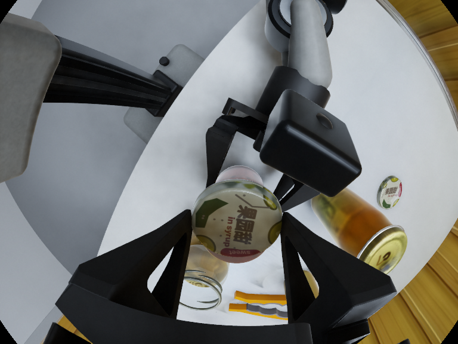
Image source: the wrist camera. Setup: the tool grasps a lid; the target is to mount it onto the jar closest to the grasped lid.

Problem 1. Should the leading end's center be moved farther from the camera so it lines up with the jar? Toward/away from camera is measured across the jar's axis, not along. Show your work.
Leading end at (236, 218), jar at (235, 240)
Gap along the axis ≈ 8.4 mm
Pushed straight on, it lands at (237, 213)
Its miss has a component of 27.3 px closer to the camera
Scale that way ≈ 1.18 px/mm
Offset = 27.3 / 1.18 = 23.1 mm
Final answer: yes

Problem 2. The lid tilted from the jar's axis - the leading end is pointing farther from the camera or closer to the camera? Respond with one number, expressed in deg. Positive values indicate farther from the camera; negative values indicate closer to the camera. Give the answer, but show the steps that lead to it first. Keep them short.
If it were straight, the lid would be seen about 29° from end-on
It's seen about 38° from end-on
Its back end leans 38 - 29 = 9° farther from the camera, so its leading end points closer to the camera
Final answer: -9

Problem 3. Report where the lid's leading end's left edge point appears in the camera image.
(192, 215)

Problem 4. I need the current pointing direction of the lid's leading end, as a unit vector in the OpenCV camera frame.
[0.06, -0.40, 0.91]

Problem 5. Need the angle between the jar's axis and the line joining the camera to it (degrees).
36

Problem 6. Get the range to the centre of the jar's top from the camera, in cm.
14.3 cm

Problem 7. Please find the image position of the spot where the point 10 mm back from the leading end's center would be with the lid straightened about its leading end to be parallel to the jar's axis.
(236, 226)

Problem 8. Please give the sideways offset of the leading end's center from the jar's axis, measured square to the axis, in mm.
23.2
